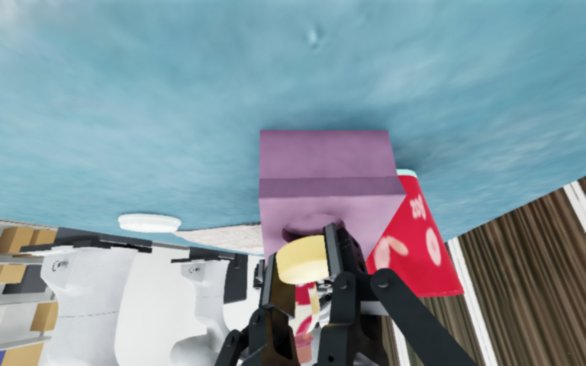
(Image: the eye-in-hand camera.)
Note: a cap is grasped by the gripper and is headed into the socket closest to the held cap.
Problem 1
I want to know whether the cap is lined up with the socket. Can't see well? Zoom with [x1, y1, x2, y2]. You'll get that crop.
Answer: [210, 160, 370, 320]
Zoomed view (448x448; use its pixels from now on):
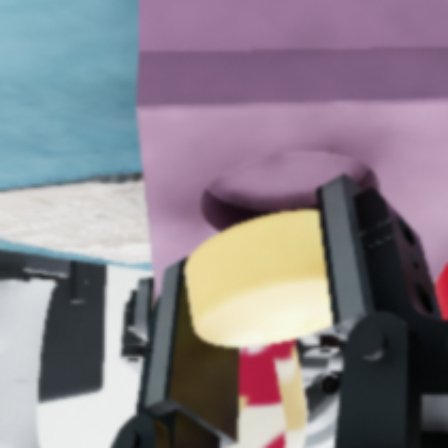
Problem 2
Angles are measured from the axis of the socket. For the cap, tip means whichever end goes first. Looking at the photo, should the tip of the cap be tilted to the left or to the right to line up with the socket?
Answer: To the right.
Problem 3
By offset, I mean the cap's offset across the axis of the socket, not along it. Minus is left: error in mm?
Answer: -7 mm
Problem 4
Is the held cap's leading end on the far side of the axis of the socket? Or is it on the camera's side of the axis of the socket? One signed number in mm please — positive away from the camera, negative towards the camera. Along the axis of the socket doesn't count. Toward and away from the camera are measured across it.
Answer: -3
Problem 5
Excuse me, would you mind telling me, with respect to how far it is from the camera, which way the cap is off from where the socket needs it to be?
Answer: Too near the camera
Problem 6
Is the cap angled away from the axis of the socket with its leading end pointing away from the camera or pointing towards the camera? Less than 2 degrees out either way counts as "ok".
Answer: Towards
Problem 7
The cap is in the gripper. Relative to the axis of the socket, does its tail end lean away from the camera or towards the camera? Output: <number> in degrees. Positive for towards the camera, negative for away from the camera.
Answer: -4
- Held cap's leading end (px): [267, 246]
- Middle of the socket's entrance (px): [290, 201]
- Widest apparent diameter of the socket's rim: 181 px
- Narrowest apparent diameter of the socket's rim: 91 px
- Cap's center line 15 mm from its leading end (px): [283, 310]
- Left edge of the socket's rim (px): [201, 211]
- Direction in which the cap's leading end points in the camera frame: [-0.20, -0.76, 0.62]
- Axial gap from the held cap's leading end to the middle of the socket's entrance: 12 mm
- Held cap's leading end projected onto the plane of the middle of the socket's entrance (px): [262, 199]
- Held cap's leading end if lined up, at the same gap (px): [296, 248]
